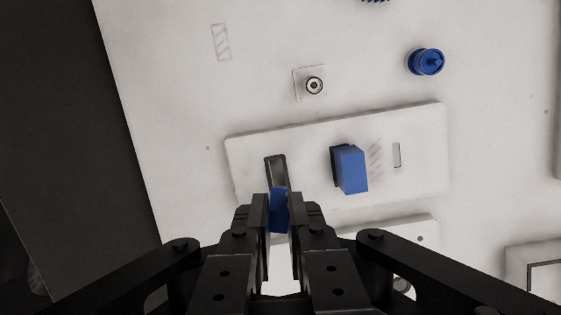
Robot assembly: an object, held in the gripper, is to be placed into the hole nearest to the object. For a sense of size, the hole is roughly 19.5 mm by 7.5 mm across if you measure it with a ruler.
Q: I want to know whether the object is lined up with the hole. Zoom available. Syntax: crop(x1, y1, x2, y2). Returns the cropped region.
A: crop(220, 120, 360, 260)
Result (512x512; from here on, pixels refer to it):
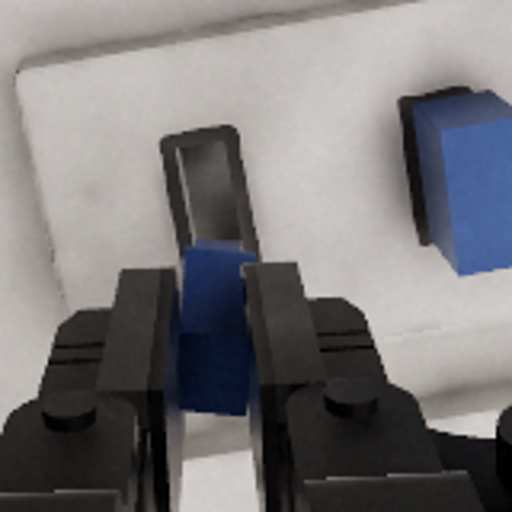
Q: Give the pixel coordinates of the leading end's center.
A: (211, 304)
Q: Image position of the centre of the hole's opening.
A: (210, 206)
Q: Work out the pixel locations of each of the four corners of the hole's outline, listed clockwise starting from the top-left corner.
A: (174, 148), (224, 139), (246, 263), (197, 271)
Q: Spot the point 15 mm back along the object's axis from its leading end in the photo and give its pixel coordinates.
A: (212, 341)
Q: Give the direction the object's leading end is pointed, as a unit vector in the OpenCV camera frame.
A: [-0.02, -0.18, 0.98]
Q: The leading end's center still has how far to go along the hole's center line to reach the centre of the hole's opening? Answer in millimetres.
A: 17.1 mm
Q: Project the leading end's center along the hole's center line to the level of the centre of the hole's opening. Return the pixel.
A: (210, 260)
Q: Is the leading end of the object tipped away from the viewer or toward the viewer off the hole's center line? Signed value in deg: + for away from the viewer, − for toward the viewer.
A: 5
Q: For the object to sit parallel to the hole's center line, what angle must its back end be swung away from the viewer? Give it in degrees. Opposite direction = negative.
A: 5
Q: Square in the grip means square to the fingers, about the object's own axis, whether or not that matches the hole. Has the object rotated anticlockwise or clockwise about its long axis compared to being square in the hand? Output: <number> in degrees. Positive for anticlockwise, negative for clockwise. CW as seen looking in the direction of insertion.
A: -9
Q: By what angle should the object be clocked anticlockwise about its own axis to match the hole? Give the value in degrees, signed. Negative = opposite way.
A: 16
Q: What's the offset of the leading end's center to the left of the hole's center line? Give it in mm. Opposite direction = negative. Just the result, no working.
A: 0.3
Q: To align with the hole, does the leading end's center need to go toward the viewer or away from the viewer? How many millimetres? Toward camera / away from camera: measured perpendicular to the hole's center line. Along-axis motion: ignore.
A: 8.5 mm toward
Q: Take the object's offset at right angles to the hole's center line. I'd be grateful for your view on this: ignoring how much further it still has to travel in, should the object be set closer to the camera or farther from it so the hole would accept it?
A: closer
